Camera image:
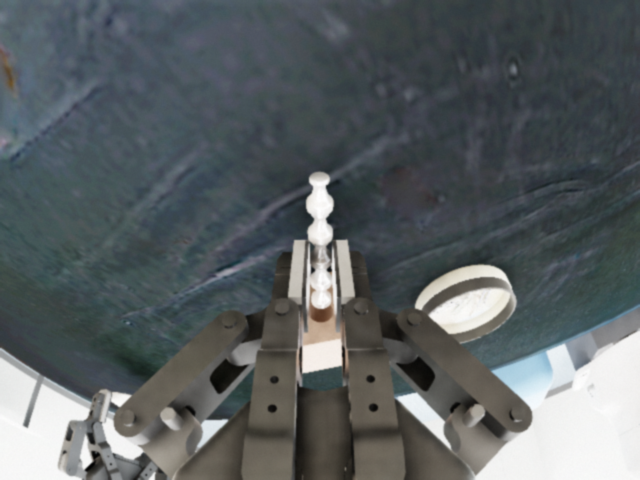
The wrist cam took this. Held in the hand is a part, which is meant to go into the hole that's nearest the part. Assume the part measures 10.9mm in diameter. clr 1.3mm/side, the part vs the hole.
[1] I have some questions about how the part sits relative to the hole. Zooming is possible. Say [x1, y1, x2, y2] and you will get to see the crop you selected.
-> [280, 250, 380, 350]
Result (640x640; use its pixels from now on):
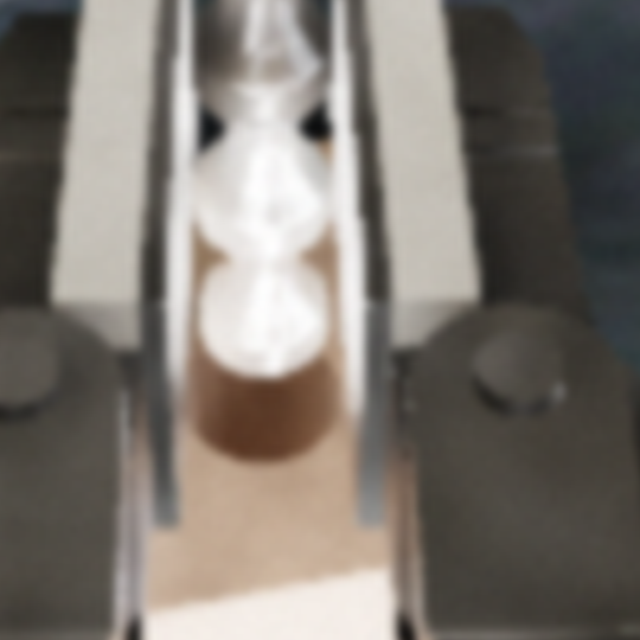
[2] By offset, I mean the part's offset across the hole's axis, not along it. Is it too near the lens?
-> No
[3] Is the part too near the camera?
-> No
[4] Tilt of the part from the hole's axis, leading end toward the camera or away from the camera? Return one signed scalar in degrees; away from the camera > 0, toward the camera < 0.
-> -0.2
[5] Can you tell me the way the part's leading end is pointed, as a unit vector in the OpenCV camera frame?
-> [0.01, 0.73, 0.69]
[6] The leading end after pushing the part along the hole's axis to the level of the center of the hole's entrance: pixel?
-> [264, 333]
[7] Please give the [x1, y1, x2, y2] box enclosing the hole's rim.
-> [181, 331, 340, 463]
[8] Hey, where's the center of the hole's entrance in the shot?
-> [261, 396]
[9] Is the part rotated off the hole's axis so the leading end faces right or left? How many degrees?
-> 1.0 deg right
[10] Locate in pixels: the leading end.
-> [264, 326]
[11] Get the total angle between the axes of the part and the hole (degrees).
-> 1.0
